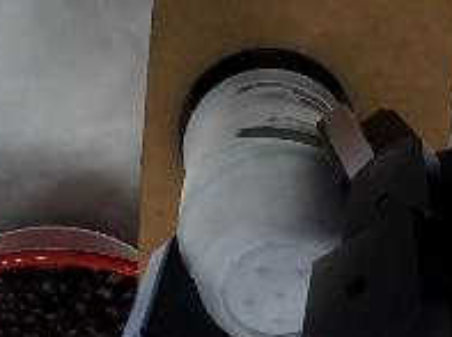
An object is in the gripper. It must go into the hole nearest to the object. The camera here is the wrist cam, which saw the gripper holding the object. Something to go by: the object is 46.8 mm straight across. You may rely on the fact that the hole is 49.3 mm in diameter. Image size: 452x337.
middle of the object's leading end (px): [268, 151]
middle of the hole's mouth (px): [267, 136]
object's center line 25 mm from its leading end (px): [271, 185]
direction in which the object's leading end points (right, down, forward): [-0.07, -0.22, 0.97]
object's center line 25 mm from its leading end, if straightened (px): [270, 188]
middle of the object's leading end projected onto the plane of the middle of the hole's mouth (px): [268, 150]
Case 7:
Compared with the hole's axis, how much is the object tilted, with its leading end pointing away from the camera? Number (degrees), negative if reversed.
1
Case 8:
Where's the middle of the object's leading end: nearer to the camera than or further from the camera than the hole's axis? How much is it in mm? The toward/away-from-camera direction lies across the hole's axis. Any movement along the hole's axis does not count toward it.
4.1 mm further
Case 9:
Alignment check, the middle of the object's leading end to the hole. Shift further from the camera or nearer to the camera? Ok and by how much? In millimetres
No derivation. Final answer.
4.1 mm nearer
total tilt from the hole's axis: 1°
